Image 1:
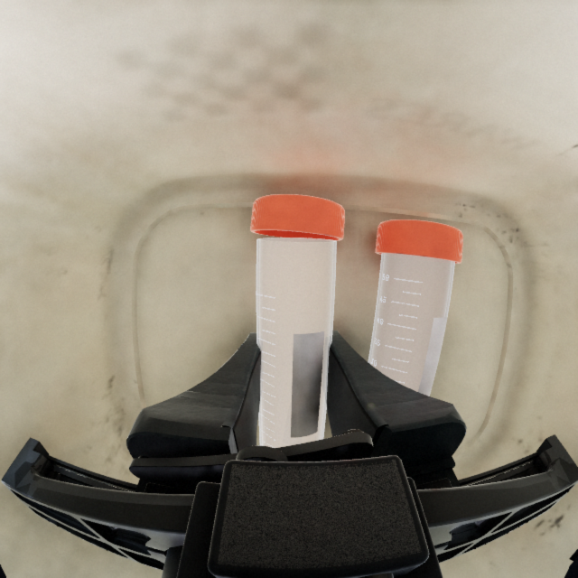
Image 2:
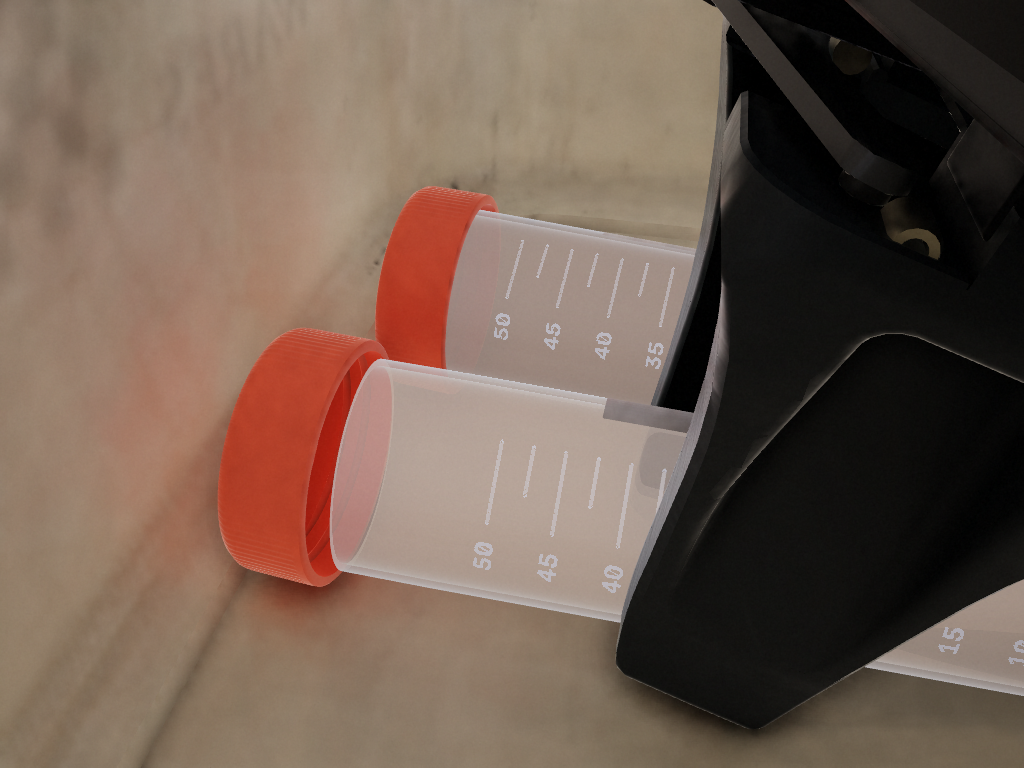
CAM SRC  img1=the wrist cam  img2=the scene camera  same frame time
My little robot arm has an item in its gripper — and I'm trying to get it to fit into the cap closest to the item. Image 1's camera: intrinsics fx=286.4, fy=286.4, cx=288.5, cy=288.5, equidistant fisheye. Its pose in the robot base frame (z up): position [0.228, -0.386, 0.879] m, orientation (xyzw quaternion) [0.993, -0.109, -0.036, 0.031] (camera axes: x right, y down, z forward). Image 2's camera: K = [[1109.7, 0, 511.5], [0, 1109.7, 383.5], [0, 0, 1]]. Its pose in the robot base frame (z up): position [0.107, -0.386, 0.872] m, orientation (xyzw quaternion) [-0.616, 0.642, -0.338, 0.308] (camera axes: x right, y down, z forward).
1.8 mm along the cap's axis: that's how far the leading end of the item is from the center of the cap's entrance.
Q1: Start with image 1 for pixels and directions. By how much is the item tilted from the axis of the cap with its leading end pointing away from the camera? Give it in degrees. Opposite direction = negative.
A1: -1
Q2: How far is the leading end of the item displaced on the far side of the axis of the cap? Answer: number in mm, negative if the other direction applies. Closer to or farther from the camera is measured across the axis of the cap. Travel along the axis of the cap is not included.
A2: 0
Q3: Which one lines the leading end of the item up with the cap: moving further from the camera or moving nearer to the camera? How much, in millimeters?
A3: 0 mm
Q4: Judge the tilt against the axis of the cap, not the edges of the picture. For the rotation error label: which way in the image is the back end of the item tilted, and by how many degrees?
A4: Right, 4°
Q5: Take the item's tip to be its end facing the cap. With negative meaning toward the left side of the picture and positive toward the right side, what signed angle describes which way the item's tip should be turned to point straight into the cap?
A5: +4°
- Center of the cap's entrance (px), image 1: (296, 235)
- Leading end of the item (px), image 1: (296, 240)
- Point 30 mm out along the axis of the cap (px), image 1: (289, 314)
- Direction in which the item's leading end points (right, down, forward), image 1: [0.02, -0.99, -0.12]
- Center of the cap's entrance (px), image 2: (351, 463)
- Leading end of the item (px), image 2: (364, 464)
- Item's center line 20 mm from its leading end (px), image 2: (504, 489)
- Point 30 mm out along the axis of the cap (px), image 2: (561, 509)
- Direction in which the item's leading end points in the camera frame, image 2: [-0.98, -0.17, 0.12]
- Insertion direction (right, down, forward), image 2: [-0.96, -0.19, 0.18]
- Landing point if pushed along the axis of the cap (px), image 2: (352, 461)
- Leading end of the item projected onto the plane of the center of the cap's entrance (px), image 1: (297, 235)
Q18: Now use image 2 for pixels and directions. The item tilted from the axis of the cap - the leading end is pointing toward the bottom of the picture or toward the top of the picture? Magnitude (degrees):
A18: 2° down
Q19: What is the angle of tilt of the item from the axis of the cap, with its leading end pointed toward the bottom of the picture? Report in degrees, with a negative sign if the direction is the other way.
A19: 2
